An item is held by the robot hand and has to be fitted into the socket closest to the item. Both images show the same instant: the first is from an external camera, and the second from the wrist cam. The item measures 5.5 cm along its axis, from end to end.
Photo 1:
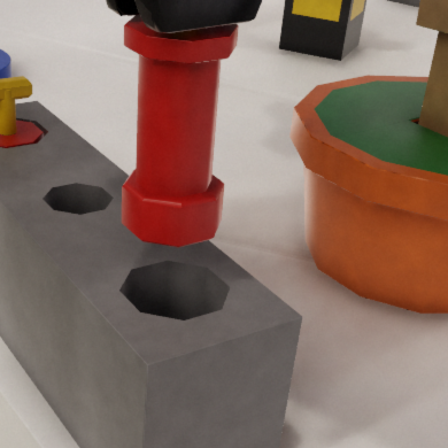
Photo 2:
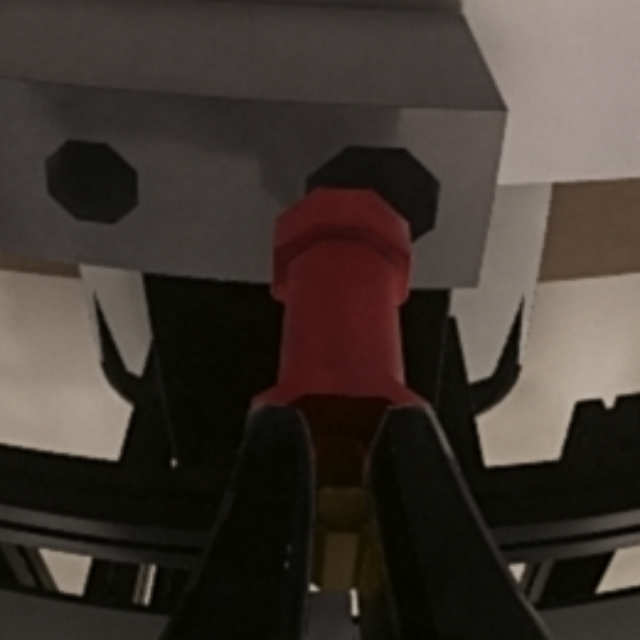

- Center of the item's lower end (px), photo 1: (171, 225)
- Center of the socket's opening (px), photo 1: (175, 288)
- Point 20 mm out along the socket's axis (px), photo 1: (181, 201)
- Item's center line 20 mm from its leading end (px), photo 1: (176, 131)
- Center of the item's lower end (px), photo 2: (340, 238)
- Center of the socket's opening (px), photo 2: (371, 203)
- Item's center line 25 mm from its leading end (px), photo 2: (340, 357)
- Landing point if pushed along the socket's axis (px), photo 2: (340, 195)
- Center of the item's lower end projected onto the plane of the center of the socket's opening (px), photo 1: (168, 275)
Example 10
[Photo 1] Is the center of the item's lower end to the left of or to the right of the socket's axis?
Left
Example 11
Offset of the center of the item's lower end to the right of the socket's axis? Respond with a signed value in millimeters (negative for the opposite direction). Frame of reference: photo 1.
-1.7
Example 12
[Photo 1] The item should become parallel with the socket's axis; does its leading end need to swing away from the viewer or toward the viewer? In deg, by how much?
0°
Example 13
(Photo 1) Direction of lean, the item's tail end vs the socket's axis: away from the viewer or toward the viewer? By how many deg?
0°
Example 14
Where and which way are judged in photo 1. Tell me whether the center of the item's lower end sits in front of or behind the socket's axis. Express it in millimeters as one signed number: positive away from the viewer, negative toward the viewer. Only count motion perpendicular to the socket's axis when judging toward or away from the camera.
+5.1
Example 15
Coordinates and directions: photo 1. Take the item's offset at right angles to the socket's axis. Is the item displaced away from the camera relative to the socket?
Yes
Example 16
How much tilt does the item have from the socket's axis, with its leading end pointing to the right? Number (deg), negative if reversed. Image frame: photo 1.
+1
